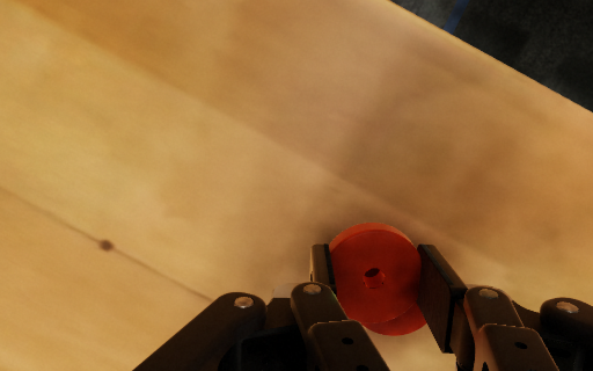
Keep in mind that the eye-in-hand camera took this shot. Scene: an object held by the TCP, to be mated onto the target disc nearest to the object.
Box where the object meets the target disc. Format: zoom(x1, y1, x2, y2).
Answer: zoom(180, 101, 450, 371)
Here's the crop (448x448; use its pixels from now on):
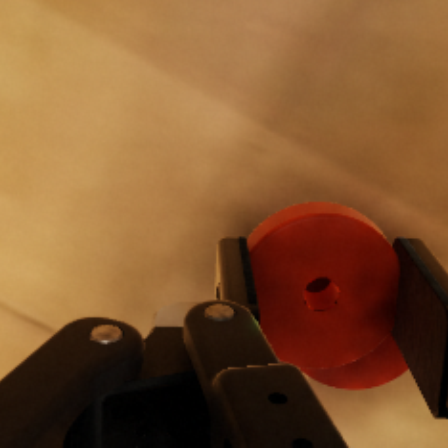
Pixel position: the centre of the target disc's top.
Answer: (353, 321)
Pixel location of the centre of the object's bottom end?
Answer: (314, 276)
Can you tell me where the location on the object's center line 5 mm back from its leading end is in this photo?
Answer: (318, 286)
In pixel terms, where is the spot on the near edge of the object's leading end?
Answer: (299, 202)
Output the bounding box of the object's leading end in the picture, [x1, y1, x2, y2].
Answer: [234, 200, 394, 349]
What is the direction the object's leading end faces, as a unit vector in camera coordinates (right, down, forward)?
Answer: [0.00, -0.24, 0.97]
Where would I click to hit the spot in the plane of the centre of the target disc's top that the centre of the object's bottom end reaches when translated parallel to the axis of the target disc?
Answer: (313, 267)
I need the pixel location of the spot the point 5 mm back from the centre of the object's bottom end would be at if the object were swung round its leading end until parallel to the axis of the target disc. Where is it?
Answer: (315, 285)
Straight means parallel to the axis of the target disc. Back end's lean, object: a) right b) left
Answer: a
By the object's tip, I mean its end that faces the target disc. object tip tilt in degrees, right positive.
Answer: -5
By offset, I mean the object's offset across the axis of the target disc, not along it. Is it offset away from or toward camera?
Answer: Toward
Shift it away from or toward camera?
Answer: Away
